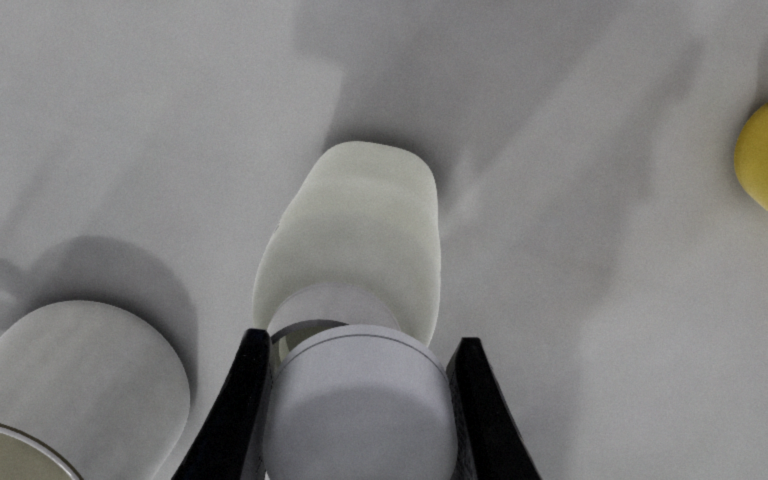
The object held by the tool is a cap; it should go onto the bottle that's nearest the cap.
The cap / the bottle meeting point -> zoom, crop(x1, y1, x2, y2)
crop(190, 140, 530, 480)
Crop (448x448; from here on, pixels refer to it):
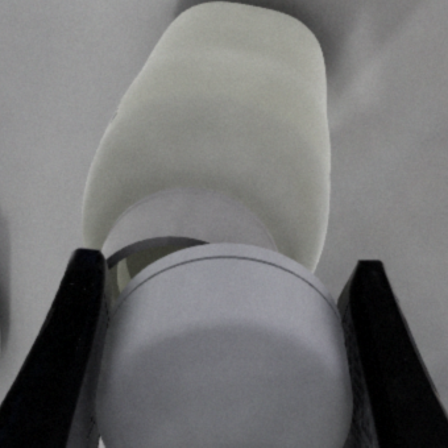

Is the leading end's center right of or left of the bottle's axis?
right

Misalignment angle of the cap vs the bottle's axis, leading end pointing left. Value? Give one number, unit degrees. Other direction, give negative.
6

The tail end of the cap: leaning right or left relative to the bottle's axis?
right

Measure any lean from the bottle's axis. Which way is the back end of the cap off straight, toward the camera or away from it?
Away from the camera, by 5°.
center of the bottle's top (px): (177, 324)
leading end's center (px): (225, 342)
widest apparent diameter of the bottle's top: 196 px
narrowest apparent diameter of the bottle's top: 167 px
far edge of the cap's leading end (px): (204, 429)
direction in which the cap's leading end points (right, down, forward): [-0.03, -0.44, 0.90]
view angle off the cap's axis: 40°
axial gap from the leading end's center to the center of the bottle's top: 4.5 mm
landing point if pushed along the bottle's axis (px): (227, 327)
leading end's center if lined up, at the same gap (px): (173, 339)
